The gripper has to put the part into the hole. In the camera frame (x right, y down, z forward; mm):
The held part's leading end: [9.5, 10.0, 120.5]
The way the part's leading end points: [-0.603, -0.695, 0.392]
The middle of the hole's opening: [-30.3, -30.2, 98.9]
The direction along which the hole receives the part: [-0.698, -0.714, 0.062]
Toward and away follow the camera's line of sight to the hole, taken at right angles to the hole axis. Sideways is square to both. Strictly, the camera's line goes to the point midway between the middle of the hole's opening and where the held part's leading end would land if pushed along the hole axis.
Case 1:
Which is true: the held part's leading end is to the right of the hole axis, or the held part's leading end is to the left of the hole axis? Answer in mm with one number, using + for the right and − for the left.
0

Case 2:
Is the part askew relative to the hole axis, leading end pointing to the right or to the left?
right

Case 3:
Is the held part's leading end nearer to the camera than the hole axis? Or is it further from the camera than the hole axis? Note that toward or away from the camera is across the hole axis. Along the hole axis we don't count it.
further

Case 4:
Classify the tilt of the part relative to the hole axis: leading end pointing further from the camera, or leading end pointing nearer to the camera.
further
